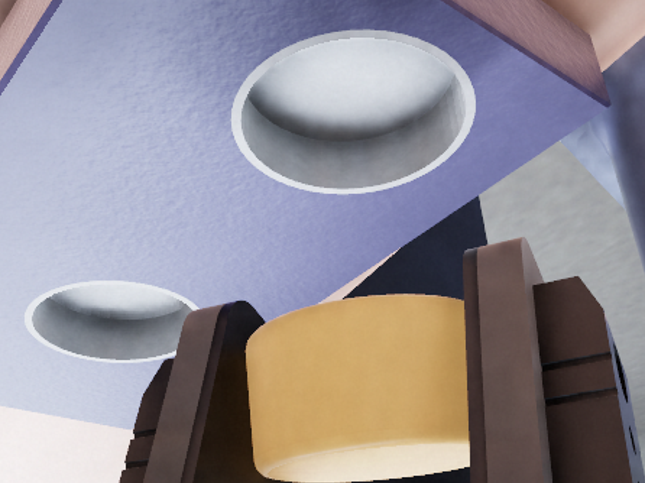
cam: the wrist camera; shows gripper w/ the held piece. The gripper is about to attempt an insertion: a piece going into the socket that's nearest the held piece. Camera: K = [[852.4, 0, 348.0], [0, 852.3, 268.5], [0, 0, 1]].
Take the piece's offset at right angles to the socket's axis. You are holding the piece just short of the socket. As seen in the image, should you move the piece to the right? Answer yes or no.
Yes

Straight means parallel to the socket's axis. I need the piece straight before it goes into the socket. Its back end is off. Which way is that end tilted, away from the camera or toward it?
Away from the camera.

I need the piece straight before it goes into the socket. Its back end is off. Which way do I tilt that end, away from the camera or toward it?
Toward the camera.
